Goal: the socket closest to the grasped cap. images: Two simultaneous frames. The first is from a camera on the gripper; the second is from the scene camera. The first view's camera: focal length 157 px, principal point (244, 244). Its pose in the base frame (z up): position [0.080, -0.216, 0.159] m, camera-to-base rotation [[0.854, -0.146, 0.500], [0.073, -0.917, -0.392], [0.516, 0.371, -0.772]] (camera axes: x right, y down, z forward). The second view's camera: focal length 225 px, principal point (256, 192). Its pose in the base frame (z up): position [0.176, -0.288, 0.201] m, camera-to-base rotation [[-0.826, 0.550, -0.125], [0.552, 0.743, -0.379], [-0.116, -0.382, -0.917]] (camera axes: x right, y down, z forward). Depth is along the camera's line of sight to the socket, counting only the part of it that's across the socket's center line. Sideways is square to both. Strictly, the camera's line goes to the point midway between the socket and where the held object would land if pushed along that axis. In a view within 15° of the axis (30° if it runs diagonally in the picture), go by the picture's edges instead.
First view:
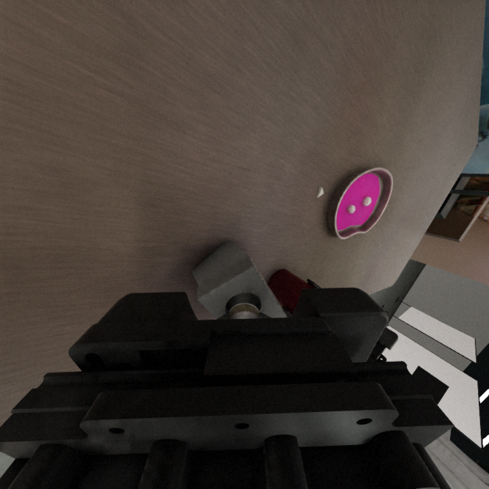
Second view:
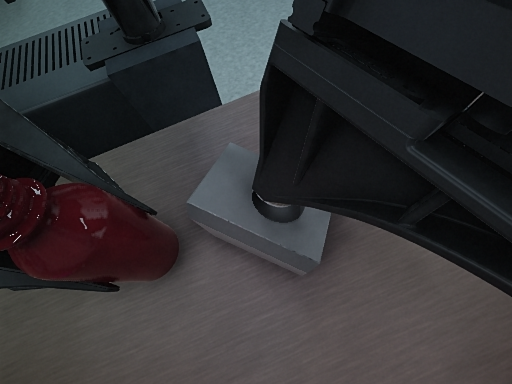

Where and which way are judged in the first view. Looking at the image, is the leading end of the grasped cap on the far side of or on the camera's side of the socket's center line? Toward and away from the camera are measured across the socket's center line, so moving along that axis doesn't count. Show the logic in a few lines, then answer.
The first view: leading end at (244, 314), socket at (243, 307)
The second view: leading end at (275, 188), socket at (278, 197)
Let g be the gap along the axis, d the offset away from the first view's camera, and s the offset to the right in the first view
s ≈ -1.1 mm
In the first view it looks 6.8 mm out along the axis: 0.72 g + 0.69 d = 6.8
In the second view it looks -5.0 mm across the axis (right is positive): -0.96 d - 0.29 s = -5.0
Solving: g = 4.1 mm, d = 5.5 mm
So: Far side
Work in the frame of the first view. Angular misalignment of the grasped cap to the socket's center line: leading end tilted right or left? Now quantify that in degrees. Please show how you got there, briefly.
Leading end at (244, 314)
10 mm back along its center line: (244, 323)
If it were straight, that would be at (245, 323)
The difference has a component of 1.4 px left
At about 1.09 px/mm, that's 1.4 / 1.09 = 1.3 mm
Its back end leans asin(1.3 / 10) = 7° that way, so its leading end points right
So: 7° right
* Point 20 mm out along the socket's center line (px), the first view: (247, 324)
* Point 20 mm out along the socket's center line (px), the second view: (288, 179)
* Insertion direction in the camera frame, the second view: [-0.19, 0.56, 0.81]
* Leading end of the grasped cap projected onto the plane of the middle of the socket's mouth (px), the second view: (273, 191)
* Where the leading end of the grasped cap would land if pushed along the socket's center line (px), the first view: (243, 311)
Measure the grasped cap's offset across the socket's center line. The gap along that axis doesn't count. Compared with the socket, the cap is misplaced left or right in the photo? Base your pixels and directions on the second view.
Left
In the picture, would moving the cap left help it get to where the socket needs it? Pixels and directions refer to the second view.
No
